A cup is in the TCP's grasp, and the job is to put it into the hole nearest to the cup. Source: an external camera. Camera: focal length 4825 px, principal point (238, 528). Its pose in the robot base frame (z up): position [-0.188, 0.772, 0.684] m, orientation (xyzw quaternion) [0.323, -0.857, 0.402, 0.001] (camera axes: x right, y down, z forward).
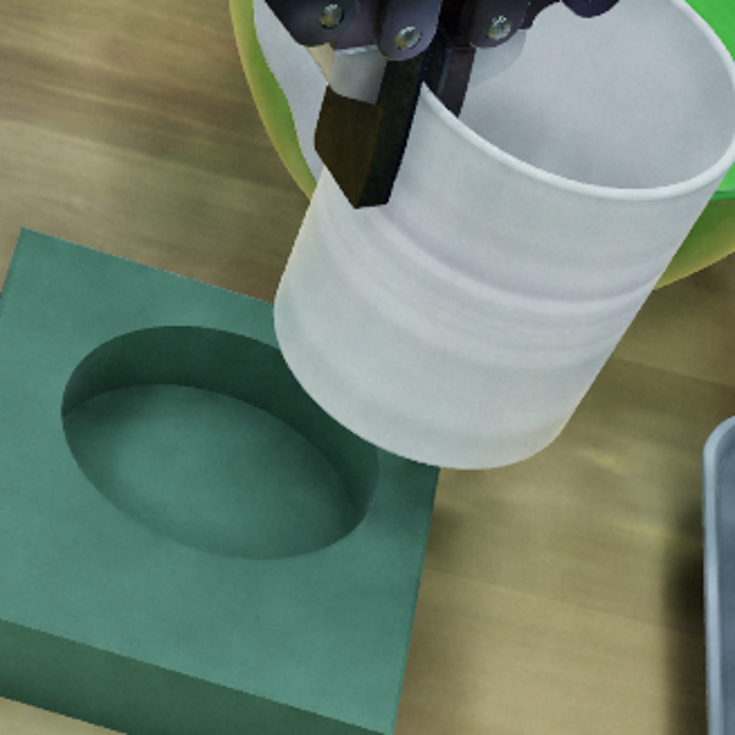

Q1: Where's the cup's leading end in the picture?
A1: (422, 354)
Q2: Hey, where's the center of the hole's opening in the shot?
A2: (221, 440)
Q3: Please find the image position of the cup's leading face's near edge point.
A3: (385, 454)
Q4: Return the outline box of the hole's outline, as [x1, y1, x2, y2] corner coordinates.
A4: [61, 325, 378, 559]
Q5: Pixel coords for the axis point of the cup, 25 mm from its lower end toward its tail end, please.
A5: (464, 269)
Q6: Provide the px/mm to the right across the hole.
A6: 4.8
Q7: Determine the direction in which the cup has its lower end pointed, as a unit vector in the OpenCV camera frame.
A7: [-0.31, 0.65, 0.69]
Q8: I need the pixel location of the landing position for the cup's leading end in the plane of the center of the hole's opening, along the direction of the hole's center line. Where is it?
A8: (372, 477)
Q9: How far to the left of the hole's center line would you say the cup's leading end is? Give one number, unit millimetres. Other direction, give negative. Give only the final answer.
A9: -32
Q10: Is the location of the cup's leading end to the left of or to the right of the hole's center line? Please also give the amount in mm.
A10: right, 32 mm
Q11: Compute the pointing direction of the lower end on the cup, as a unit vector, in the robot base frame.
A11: [0.06, 0.00, -1.00]
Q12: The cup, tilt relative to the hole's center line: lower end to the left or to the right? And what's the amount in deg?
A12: left, 3°
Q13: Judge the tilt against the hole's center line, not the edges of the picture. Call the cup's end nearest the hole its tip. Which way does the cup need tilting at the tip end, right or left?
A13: Right
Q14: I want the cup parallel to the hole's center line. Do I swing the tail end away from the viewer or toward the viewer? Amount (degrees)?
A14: away, 1°
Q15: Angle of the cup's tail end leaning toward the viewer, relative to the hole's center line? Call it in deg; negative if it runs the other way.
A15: 1
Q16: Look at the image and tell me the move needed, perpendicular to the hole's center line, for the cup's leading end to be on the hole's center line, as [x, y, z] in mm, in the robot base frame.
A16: [28.0, 16.5, 0.0]
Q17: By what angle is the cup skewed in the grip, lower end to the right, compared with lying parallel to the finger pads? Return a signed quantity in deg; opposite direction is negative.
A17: -6
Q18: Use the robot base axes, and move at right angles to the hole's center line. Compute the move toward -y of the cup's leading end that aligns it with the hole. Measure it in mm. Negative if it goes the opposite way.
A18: -16
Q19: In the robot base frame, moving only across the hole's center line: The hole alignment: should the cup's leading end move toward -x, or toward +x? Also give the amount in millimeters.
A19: +x, 28 mm
